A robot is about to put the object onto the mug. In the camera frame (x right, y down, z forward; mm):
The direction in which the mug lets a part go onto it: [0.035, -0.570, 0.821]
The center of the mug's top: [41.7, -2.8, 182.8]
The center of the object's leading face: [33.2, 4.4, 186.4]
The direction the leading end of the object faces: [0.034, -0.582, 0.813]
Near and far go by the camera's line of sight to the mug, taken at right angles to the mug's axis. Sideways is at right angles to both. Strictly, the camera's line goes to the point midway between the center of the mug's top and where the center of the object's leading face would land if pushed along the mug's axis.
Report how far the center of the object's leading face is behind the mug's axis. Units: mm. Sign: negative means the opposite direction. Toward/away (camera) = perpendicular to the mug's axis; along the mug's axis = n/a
5.2
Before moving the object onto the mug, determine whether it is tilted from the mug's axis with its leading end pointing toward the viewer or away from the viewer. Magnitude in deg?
Toward, 1°
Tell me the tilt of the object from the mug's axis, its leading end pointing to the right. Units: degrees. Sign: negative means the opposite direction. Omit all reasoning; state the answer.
0
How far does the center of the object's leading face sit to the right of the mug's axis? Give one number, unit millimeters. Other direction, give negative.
-10.3
